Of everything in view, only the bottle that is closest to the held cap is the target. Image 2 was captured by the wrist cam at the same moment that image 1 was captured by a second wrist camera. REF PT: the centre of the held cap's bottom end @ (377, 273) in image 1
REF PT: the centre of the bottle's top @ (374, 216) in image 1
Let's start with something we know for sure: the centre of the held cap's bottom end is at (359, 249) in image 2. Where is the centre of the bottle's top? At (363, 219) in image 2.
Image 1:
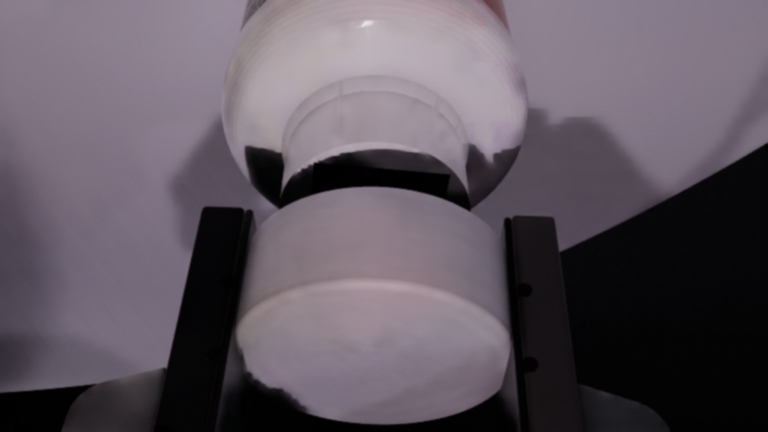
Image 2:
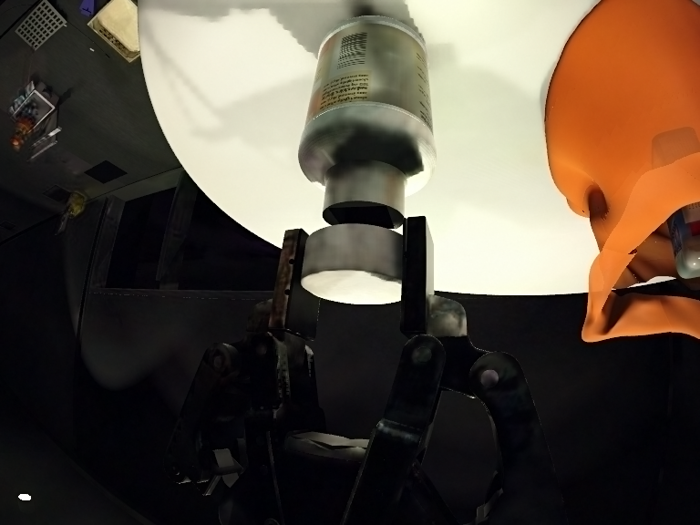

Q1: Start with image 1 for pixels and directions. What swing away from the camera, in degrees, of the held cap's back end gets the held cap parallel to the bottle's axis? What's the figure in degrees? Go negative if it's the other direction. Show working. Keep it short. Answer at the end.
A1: If it were straight, the held cap would be seen about 49° from end-on
It's seen about 55° from end-on
Its back end leans 55 - 49 = 6° away from the camera, so its leading end points toward the camera
Final answer: -6

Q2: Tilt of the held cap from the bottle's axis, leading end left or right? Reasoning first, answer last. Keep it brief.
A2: Leading end at (377, 273)
10 mm back along its center line: (374, 331)
If it were straight, that would be at (377, 326)
The difference has a component of 3.0 px left
At about 7.07 px/mm, that's 3.0 / 7.07 = 0.4 mm
Its back end leans asin(0.4 / 10) = 2° that way, so its leading end points right
Final answer: right
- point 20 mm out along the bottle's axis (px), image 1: (374, 314)
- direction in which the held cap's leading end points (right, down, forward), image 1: [0.04, -0.77, 0.64]
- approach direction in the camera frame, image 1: [-0.01, -0.70, 0.71]
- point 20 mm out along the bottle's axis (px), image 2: (359, 271)
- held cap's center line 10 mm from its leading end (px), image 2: (357, 275)
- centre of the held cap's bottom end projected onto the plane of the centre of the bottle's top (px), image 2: (362, 218)
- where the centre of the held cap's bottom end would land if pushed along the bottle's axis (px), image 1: (377, 217)
